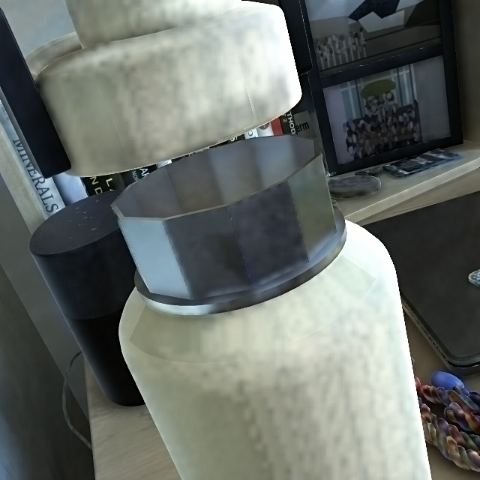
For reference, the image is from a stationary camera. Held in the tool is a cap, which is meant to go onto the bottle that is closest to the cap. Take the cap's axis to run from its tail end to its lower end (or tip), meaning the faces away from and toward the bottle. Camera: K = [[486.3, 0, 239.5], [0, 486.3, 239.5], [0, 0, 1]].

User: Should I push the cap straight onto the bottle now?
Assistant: Not yet. Shift the cap 5.2 mm right and 3.2 mm to the near side. Then guide it straight on.
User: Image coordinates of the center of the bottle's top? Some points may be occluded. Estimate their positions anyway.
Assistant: [215, 172]
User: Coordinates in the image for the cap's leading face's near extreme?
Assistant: [188, 155]
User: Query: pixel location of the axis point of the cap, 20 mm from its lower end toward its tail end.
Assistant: [159, 59]
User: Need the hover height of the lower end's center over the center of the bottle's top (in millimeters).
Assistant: 13.7
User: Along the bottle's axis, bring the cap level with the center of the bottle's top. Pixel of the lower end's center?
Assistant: [197, 174]
